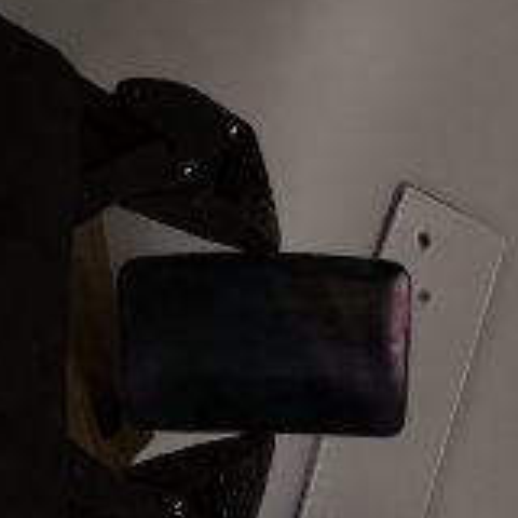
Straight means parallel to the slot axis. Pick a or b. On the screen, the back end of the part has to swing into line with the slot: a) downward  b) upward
b
